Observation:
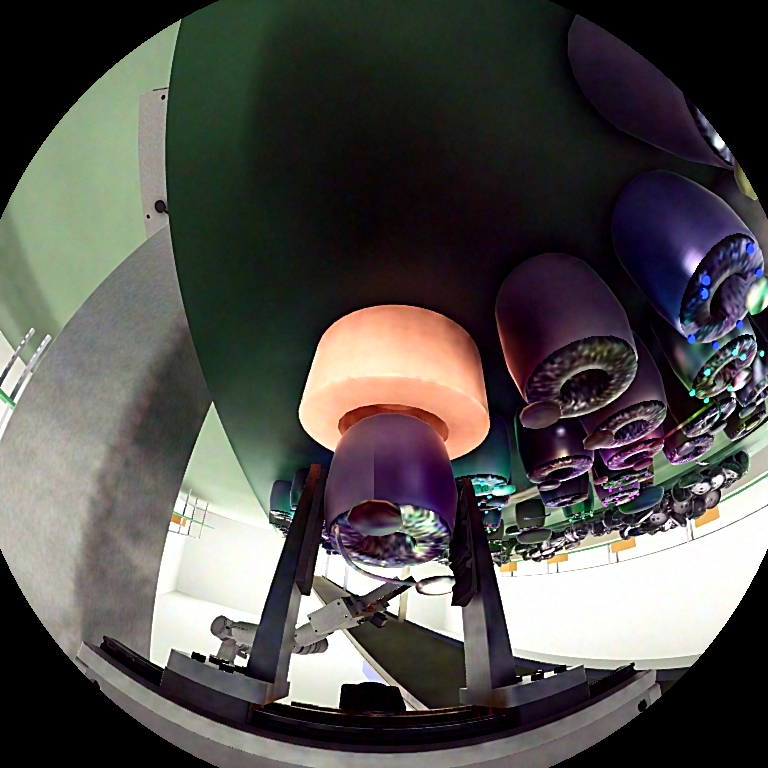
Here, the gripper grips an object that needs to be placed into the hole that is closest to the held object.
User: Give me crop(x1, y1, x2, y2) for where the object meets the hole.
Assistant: crop(210, 310, 490, 590)
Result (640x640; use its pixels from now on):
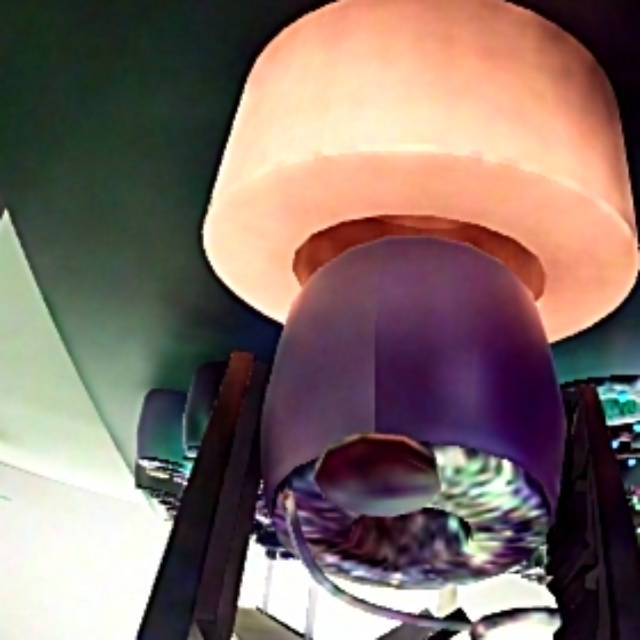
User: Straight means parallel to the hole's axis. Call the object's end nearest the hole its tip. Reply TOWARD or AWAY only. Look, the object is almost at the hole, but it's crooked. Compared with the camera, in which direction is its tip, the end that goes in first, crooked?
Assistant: AWAY
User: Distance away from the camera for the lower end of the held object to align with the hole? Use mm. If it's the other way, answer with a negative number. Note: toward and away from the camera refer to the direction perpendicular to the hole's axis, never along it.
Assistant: -0.6
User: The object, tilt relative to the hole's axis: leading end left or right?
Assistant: Left
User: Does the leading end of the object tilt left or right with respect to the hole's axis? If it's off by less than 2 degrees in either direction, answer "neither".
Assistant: Left
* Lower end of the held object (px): (415, 331)
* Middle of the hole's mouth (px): (418, 283)
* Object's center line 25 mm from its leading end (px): (413, 428)
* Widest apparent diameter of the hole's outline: 254 px
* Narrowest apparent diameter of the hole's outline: 115 px
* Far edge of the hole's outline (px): (414, 331)
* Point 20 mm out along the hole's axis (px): (411, 374)
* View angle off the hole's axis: 64 degrees
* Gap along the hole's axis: 10.5 mm
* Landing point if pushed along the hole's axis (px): (418, 284)
